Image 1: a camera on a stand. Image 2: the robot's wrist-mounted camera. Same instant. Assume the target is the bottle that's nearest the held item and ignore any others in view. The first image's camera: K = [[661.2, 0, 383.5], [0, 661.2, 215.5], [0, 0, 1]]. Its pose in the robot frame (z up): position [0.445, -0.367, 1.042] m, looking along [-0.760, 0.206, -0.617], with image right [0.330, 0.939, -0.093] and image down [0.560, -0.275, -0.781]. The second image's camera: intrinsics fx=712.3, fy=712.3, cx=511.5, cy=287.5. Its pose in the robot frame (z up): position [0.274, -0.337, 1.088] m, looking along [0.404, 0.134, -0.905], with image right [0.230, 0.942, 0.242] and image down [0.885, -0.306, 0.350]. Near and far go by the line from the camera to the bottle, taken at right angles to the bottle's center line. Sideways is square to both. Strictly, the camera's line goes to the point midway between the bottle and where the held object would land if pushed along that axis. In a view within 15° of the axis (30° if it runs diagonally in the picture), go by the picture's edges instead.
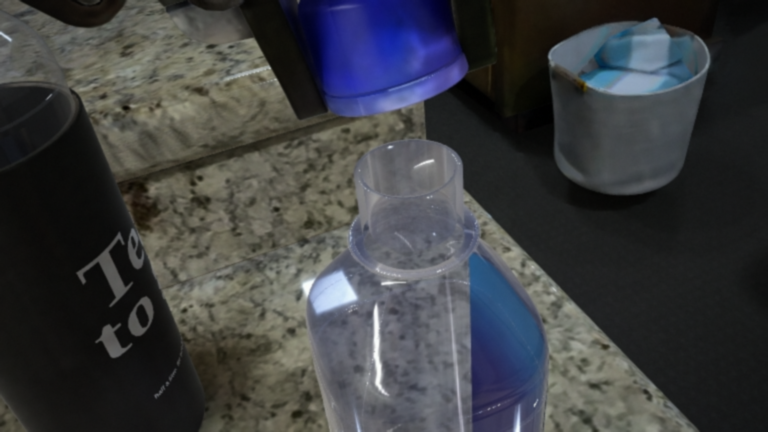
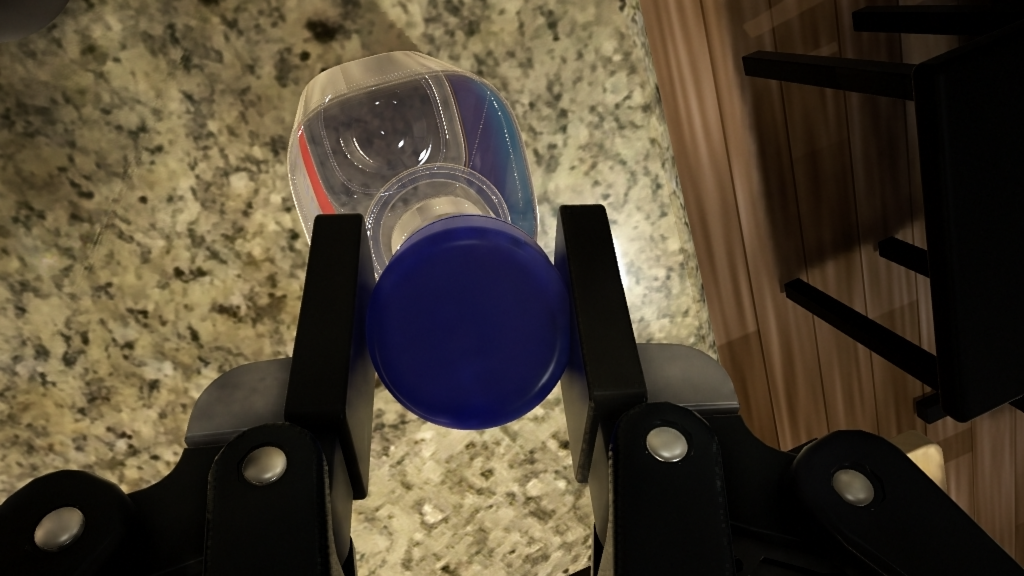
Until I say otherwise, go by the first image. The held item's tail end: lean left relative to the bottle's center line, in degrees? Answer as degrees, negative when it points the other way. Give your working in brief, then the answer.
Leading end at (397, 86)
10 mm back along its center line: (384, 41)
If it were straight, that would be at (394, 42)
The difference has a component of 9.4 px left
At about 4.91 px/mm, that's 9.4 / 4.91 = 1.9 mm
Its tail end leans asin(1.9 / 10) = 11° that way, so its leading end points right
So: 11
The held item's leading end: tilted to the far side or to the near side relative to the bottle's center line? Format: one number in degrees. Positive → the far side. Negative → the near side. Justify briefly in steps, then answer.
If it were straight, the held item would be seen about 63° from end-on
It's seen about 74° from end-on
Its tail end leans 74 - 63 = 11° to the far side, so its leading end points to the near side
So: -11
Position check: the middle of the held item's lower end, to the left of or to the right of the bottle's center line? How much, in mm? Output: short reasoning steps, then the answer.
Leading end at (397, 86), bottle at (407, 168)
Gap along the axis ≈ 20.8 mm
Pushed straight on, it lands at (405, 167)
Its miss has a component of 2.5 px left
Scale that way ≈ 4.33 px/mm
Offset = 2.5 / 4.33 = 0.6 mm
So: Left, 0.6 mm
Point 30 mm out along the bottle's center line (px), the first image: (397, 46)
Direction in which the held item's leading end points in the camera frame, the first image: [0.28, 0.85, 0.44]
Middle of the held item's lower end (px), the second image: (470, 303)
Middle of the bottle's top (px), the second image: (453, 265)
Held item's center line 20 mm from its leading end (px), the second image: (471, 329)
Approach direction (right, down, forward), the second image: [-0.24, -0.35, 0.90]
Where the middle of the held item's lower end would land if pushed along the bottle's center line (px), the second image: (450, 264)
